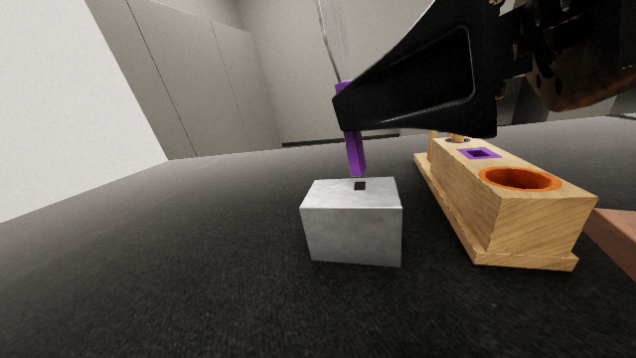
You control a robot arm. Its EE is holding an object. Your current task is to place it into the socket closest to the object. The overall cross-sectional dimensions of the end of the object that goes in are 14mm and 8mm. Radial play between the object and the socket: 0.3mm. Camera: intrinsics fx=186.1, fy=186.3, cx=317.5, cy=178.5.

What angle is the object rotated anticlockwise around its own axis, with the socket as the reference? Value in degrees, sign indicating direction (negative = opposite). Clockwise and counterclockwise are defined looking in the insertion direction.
-15
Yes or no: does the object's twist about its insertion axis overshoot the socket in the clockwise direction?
Yes
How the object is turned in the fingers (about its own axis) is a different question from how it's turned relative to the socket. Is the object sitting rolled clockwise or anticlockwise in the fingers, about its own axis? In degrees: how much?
anticlockwise, 6°
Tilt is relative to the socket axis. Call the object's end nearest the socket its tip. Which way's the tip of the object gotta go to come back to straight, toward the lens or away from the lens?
Away
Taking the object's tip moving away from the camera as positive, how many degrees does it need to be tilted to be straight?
2°
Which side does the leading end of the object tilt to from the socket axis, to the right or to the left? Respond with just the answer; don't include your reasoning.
right
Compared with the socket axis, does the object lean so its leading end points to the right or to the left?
right
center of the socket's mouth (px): (359, 185)
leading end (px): (359, 172)
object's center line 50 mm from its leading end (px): (347, 101)
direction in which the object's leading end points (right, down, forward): [0.23, 0.90, 0.36]
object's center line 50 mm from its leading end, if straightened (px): (353, 100)
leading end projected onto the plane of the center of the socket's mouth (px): (360, 185)
